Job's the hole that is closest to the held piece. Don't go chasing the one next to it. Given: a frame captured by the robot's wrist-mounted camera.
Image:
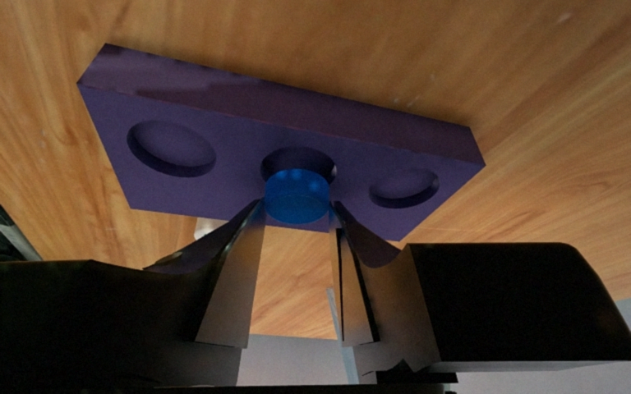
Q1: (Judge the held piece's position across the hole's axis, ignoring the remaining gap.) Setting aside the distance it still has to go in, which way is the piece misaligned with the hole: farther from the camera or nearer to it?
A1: Farther
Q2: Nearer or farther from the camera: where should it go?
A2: nearer
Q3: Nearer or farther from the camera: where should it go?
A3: nearer
